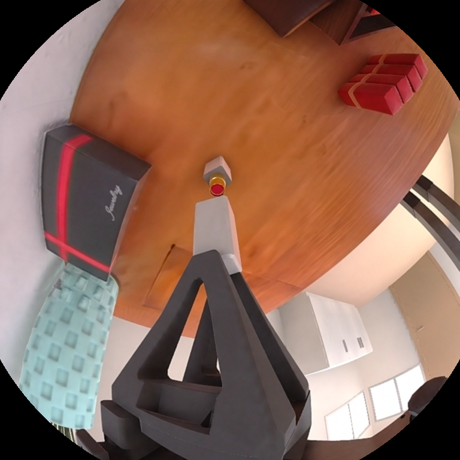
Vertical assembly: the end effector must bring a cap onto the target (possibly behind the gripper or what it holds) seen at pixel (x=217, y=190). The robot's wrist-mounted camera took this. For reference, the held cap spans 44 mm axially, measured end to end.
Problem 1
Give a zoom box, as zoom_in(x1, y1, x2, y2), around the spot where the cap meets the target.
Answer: zoom_in(160, 180, 260, 280)
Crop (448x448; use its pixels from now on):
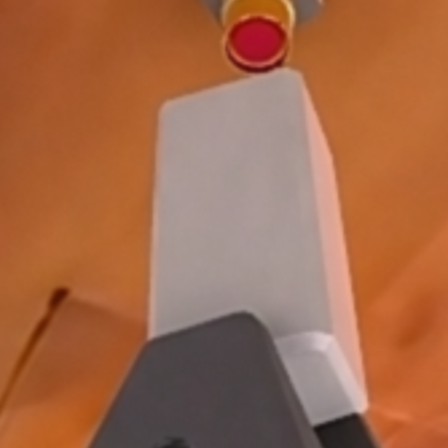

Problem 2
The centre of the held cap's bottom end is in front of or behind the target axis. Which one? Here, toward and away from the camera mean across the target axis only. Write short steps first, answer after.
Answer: Leading end at [248, 136], target at [257, 45]
Gap along the axis ≈ 35.6 mm
Pushed straight on, it lands at [251, 31]
Its miss has a component of 14.3 px toward the viewer
Scale that way ≈ 4.79 px/mm
Offset = 14.3 / 4.79 = 3.0 mm
Final answer: in front

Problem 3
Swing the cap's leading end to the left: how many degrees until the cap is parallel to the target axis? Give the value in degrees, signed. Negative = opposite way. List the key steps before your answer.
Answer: Leading end at [248, 136]
30 mm back along its center line: [257, 304]
If it were straight, that would be at [245, 274]
The difference has a component of 13.1 px to the right
At about 8.15 px/mm, that's 13.1 / 8.15 = 1.6 mm
Its tail end leans asin(1.6 / 30) = 3° that way, so its leading end points to the left
Final answer: -3

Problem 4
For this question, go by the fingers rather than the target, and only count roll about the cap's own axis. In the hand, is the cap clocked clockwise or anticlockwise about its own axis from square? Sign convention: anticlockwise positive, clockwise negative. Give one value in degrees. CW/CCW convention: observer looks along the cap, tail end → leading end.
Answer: -13

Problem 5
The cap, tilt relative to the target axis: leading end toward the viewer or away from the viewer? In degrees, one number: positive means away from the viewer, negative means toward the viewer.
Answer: -11

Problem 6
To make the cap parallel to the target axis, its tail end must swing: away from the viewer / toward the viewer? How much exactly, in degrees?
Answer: 11 degrees toward

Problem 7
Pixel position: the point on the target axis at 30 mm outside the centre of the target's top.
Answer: [255, 132]

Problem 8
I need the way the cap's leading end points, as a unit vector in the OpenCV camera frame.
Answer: [-0.09, -0.77, 0.64]

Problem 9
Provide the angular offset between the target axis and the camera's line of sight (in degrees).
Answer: 27

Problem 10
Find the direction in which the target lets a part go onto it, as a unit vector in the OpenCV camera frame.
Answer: [-0.05, -0.63, 0.77]

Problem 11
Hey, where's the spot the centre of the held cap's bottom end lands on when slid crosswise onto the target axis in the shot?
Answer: [255, 152]

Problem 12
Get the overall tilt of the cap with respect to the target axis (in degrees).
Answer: 11

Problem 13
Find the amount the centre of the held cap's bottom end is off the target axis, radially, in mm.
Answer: 3.2
